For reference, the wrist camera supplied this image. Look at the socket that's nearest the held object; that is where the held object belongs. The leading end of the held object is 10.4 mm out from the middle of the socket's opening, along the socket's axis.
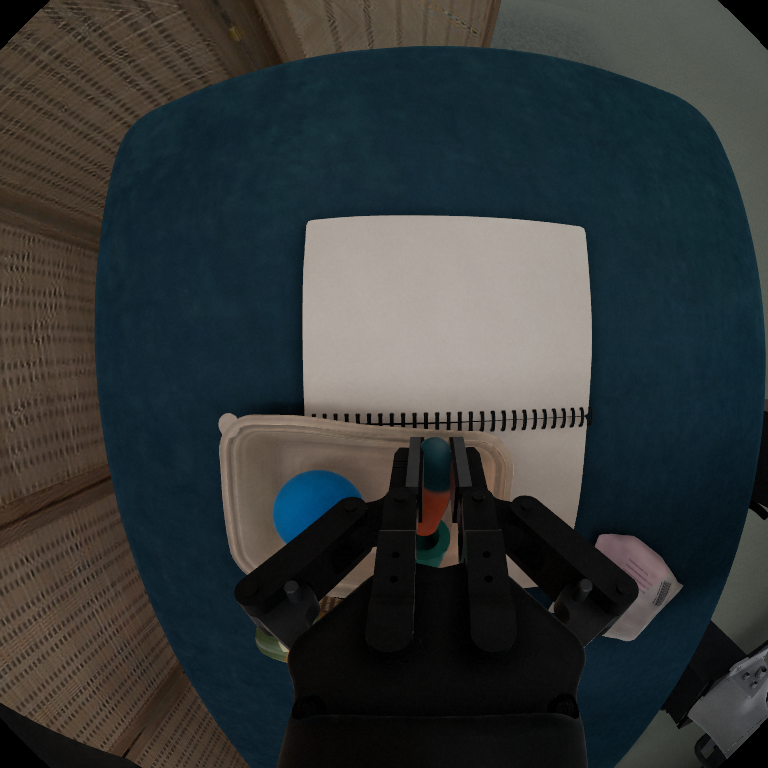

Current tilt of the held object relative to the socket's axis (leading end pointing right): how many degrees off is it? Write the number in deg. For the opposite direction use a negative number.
-1
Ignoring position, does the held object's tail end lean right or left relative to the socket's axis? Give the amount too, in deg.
1 degree right
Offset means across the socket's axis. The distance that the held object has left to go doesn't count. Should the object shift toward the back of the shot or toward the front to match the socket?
Toward the front
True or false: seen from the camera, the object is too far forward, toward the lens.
False
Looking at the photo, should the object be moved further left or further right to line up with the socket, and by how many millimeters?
Further right, 2 mm
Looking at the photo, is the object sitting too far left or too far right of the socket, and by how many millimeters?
Too far left, 2 mm
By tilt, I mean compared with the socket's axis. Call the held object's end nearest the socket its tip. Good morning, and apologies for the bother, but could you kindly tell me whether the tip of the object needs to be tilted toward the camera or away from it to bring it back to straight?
Away
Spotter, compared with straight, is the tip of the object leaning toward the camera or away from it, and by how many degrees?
Toward the camera, 4°
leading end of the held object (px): [421, 522]
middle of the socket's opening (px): [421, 534]
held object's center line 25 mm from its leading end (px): [430, 494]
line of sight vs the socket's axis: 31 degrees
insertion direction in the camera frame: [-0.07, 0.81, 0.58]
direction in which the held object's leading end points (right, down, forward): [-0.10, 0.84, 0.53]
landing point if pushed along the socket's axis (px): [418, 531]
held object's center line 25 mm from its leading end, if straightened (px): [428, 496]
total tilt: 4 degrees
